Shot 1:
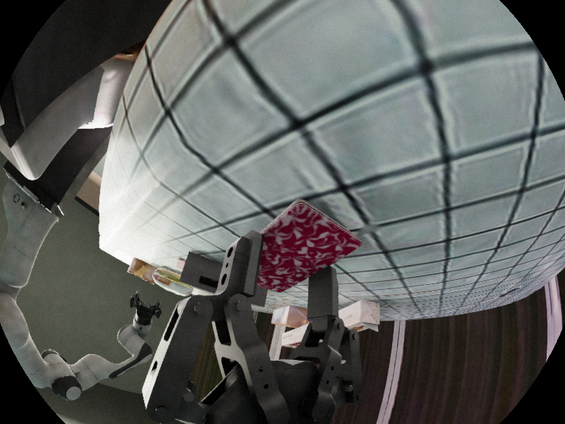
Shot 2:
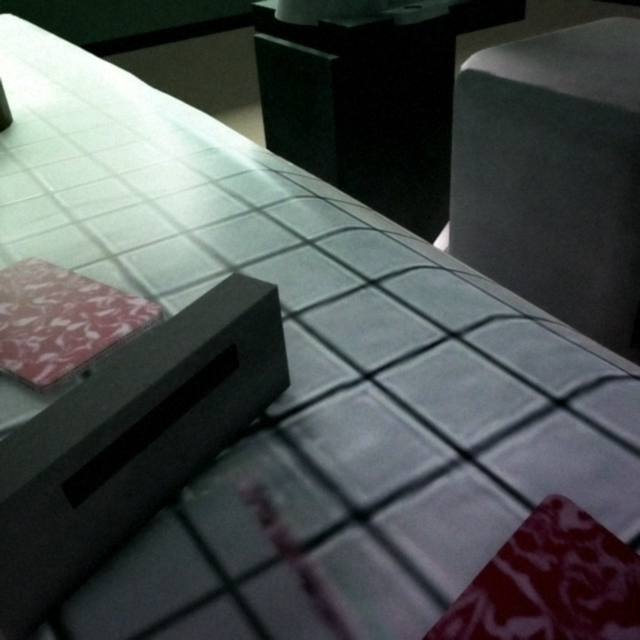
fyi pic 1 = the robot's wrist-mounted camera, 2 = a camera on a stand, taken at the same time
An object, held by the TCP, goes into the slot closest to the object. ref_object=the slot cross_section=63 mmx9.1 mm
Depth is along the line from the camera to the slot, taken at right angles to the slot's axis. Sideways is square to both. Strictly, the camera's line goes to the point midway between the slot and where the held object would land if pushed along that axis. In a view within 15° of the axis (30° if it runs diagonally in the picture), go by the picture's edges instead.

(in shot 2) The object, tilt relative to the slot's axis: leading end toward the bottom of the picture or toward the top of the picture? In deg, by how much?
Up, 18°
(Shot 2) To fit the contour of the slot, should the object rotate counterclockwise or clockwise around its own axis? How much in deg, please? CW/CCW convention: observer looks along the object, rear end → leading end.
Clockwise, 1°
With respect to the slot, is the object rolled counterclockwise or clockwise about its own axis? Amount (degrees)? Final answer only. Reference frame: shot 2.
Counterclockwise, 1°
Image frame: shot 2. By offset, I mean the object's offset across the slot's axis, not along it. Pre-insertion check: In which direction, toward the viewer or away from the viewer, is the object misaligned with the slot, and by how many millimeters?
Toward the viewer, 2.5 mm
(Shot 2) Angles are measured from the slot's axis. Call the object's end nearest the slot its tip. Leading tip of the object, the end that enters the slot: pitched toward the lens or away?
Toward the lens
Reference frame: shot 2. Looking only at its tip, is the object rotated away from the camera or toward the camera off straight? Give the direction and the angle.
Toward the camera, 10°
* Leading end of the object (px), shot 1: [252, 281]
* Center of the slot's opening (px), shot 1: [224, 287]
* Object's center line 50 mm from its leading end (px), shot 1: [292, 254]
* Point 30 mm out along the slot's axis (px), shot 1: [230, 285]
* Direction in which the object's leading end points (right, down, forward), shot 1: [-0.63, 0.57, 0.53]
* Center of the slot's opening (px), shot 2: [161, 418]
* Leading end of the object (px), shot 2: [475, 577]
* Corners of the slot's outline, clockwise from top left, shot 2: [60, 485], [235, 341], [239, 366], [71, 512]
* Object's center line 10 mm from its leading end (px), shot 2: [517, 615]
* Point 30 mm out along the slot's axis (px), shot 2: [250, 459]
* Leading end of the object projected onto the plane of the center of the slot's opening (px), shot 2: [151, 425]
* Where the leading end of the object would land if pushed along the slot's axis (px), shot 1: [226, 288]
